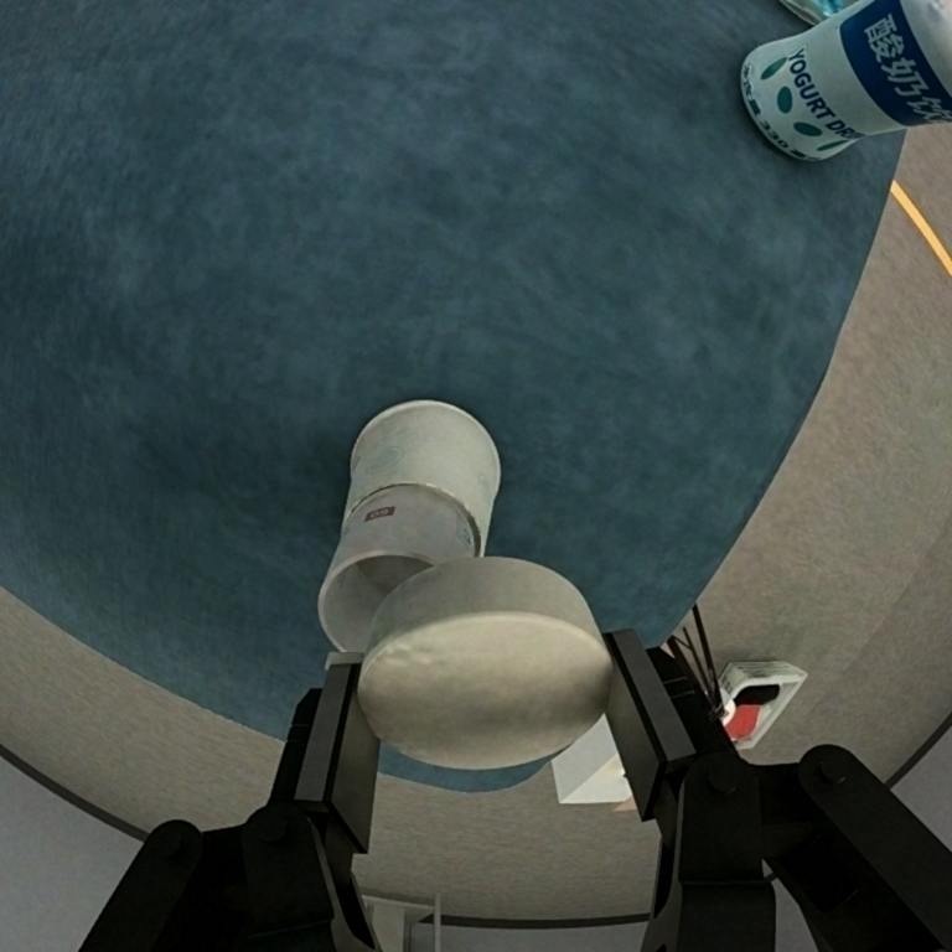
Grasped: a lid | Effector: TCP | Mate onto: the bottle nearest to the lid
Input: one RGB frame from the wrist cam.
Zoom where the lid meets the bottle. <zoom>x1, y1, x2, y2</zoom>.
<zoom>300, 340, 800, 840</zoom>
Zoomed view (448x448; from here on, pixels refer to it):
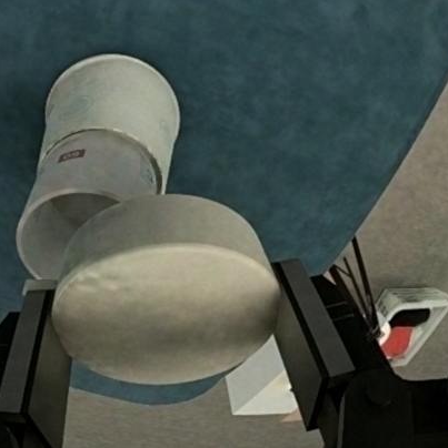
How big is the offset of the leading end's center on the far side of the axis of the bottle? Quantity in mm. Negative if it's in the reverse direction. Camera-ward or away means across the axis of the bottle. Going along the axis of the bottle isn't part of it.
-15.0
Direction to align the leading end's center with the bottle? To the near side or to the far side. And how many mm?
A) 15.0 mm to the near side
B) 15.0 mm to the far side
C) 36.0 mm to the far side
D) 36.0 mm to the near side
B
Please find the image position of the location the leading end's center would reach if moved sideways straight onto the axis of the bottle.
(77, 306)
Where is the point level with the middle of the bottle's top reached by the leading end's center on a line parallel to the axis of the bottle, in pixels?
(159, 217)
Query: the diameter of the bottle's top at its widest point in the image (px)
145 px
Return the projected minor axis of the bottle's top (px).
110 px
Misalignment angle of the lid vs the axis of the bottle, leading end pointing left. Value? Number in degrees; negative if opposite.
+1.7
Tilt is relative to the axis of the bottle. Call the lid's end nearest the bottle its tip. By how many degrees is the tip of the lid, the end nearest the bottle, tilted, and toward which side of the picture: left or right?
1.7° to the left
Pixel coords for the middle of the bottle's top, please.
(86, 249)
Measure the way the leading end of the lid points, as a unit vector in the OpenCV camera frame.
[-0.06, -0.43, 0.90]
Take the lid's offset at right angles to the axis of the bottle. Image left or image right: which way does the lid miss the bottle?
Image right
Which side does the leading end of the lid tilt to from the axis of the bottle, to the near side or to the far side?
near side
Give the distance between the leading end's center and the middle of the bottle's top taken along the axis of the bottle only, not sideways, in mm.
26.7 mm
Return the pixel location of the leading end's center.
(163, 273)
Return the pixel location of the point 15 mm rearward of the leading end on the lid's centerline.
(167, 317)
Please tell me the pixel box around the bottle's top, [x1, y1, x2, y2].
[16, 188, 159, 299]
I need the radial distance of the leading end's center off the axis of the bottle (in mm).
27.4 mm
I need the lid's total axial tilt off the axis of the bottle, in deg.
4.1 deg
